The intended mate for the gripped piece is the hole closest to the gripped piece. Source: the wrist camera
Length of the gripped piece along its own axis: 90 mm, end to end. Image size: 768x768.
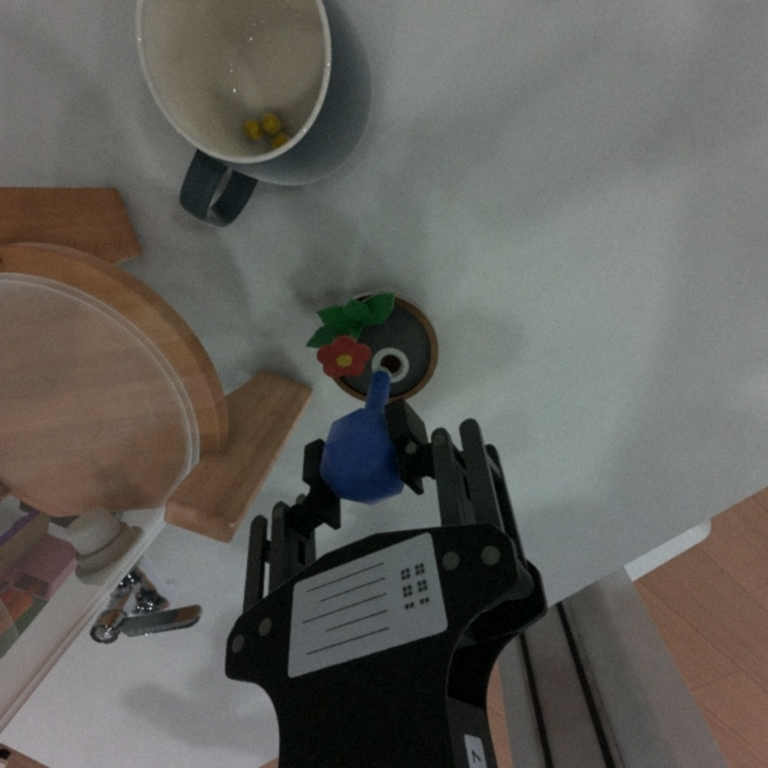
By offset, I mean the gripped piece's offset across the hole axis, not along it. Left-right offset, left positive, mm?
3.6 mm
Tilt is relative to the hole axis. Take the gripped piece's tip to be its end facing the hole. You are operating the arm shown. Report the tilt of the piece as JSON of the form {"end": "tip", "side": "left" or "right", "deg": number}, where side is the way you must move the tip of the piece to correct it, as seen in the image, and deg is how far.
{"end": "tip", "side": "right", "deg": 1.6}
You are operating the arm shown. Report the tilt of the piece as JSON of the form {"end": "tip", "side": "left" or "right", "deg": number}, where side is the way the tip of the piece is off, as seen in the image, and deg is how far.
{"end": "tip", "side": "left", "deg": 1.6}
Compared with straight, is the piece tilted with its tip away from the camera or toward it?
It's tilted with its tip toward the camera.
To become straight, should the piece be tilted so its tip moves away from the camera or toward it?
It should be tilted so its tip moves away from the camera.
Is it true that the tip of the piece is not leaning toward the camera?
No
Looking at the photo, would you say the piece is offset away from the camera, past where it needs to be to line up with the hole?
No
